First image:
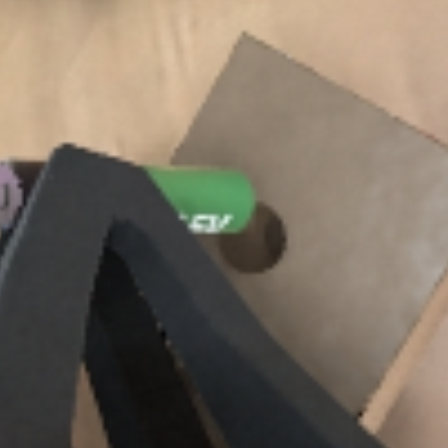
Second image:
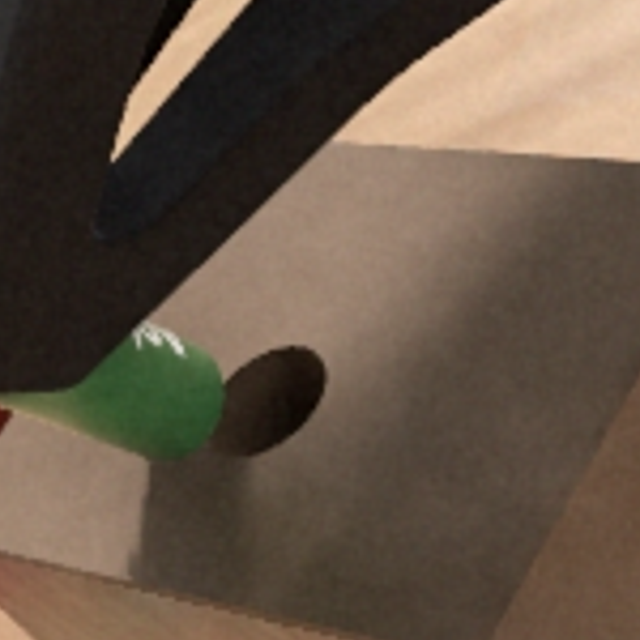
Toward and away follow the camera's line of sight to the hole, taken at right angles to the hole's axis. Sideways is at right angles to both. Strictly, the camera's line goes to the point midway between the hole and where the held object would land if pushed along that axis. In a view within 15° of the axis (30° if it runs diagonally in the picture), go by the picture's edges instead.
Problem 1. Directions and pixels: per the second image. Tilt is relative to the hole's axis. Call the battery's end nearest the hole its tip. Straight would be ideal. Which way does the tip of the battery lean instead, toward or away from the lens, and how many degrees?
Away from the lens, 23.9°
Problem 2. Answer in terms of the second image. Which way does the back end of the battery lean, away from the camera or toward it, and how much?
Toward the camera, 23.9 degrees.
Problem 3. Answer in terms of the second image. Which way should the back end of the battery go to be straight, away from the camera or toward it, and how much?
Away from the camera, 23.9 degrees.
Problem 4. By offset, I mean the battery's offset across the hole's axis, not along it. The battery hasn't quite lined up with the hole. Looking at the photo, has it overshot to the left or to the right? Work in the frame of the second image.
It has overshot to the left.
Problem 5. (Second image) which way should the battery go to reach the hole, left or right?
right
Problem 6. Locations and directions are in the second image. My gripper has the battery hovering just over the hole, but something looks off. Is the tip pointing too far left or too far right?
Too far right.
